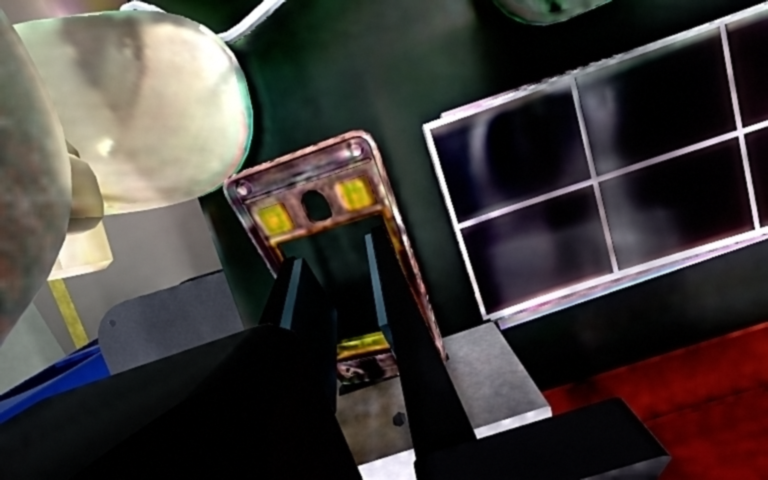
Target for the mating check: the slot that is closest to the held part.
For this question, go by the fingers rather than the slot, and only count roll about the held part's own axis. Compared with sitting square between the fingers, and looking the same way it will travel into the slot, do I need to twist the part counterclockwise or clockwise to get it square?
counterclockwise
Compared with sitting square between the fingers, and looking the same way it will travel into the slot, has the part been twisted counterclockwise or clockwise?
clockwise
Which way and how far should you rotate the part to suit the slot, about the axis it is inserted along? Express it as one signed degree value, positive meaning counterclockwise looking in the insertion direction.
+8.7°
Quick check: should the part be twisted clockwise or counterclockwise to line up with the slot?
counterclockwise
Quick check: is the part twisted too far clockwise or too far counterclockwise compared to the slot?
clockwise
